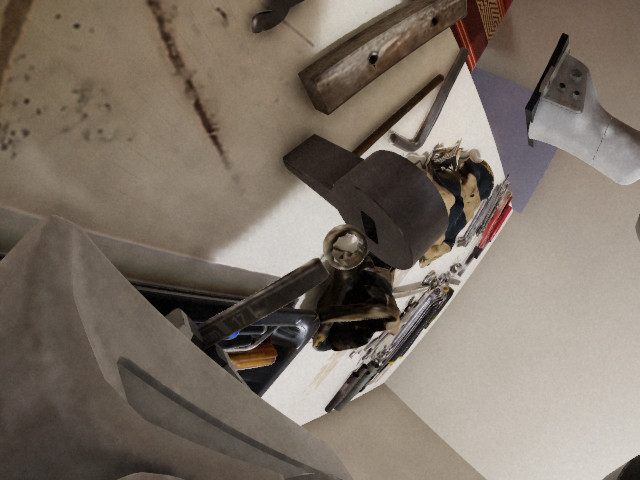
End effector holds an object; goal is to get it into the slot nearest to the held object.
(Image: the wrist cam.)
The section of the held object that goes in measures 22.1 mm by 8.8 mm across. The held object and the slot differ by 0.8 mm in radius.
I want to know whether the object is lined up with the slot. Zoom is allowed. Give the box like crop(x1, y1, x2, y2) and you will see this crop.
crop(220, 180, 460, 420)
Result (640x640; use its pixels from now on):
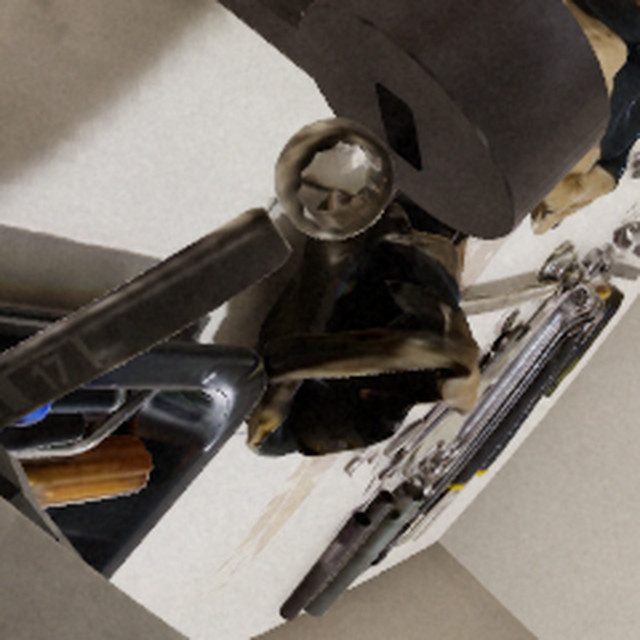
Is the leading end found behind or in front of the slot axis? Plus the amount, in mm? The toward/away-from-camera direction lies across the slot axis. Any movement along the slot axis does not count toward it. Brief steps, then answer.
Leading end at (384, 147), slot at (399, 128)
Gap along the axis ≈ 6.7 mm
Pushed straight in, it lands at (409, 124)
Its miss has a component of 9.7 px toward the viewer
Scale that way ≈ 1.76 px/mm
Offset = 9.7 / 1.76 = 5.5 mm
=> In front, 5.5 mm
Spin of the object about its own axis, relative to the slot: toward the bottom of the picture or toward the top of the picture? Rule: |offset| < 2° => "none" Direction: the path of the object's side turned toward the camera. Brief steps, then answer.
Across its leading end, its midline runs from (372, 123) to (395, 170)
Matched to the slot, that would run from (379, 131) to (388, 162)
So it's rolled about 30° toward the top of the picture
=> Up
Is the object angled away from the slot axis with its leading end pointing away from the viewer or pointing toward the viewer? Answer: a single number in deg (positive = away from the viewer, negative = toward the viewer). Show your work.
If it were straight, the object would be seen about 72° from end-on
It's seen about 81° from end-on
Its tail end leans 81 - 72 = 9° away from the viewer, so its leading end points toward the viewer
=> -9
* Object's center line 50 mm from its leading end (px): (153, 288)
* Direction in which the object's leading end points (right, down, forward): [0.85, -0.52, 0.04]
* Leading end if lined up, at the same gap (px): (375, 150)
